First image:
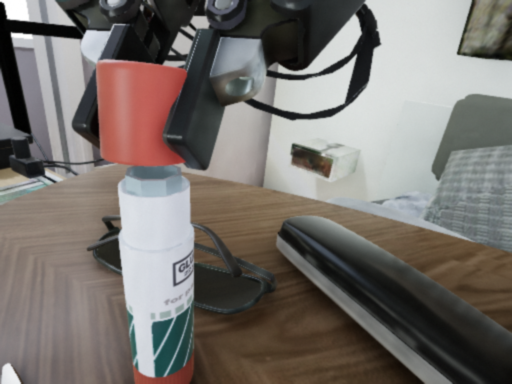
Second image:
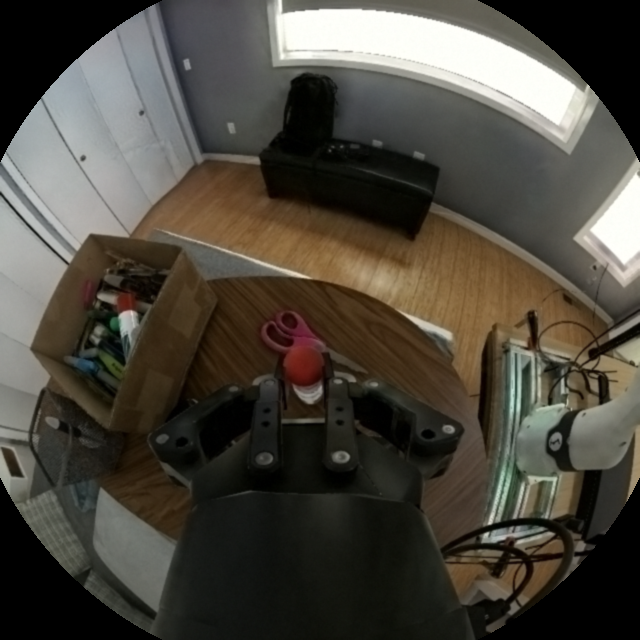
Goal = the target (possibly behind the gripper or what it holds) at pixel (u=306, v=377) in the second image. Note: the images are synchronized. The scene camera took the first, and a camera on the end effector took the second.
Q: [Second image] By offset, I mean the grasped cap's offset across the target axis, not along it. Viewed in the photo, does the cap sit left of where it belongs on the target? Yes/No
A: Yes

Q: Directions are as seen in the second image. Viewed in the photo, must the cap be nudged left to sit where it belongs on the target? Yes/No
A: No

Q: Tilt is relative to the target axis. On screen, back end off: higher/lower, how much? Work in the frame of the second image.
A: Lower, 6°

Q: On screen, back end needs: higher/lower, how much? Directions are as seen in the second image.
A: Higher, 6°

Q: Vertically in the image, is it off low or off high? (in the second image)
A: High

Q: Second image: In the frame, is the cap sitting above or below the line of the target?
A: Above

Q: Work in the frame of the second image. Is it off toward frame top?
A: Yes
